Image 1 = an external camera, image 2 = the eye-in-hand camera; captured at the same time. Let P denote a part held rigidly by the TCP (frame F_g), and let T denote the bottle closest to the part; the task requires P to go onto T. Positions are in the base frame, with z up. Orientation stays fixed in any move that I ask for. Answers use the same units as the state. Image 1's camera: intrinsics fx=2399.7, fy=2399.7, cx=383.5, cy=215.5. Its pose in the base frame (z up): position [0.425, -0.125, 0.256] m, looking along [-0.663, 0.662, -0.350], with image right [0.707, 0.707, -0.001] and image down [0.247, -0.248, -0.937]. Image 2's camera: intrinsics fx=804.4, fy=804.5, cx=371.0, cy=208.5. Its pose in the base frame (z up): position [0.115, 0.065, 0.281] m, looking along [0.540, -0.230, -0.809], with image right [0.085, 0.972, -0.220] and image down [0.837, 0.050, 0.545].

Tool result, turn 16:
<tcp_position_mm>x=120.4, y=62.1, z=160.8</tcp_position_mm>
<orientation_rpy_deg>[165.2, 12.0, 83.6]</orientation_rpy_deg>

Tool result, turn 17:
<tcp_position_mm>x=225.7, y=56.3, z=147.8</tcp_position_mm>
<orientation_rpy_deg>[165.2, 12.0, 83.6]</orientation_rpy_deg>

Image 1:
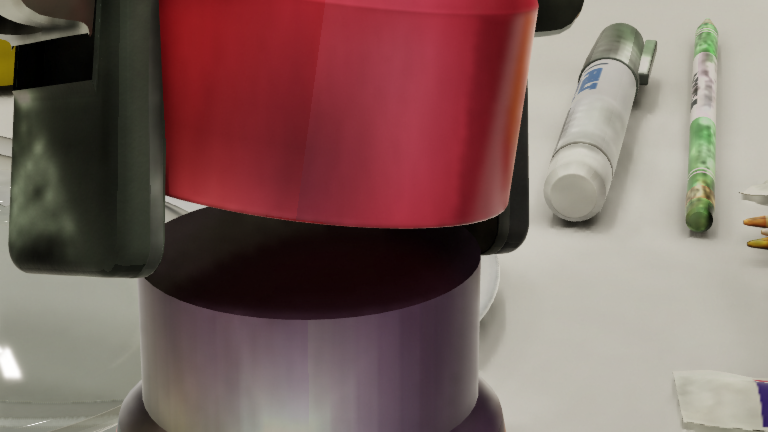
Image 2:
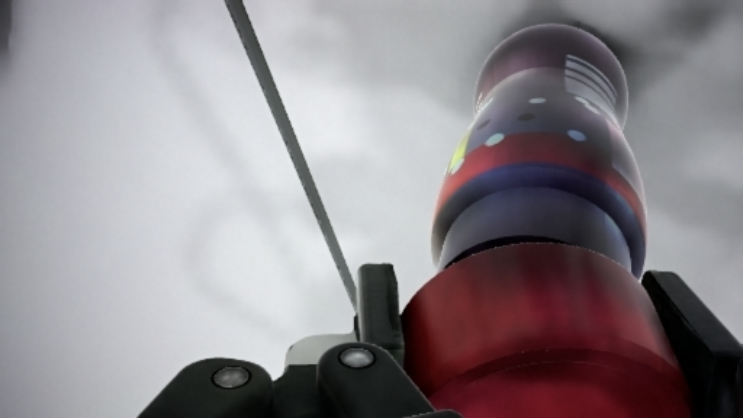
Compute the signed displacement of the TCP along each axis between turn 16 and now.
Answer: x=105.3, y=-5.8, z=-13.0

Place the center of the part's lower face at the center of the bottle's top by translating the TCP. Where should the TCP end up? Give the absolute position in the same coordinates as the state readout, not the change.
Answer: x=226.4, y=56.9, z=138.0

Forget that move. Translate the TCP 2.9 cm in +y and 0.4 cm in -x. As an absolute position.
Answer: x=221.7, y=85.3, z=147.8
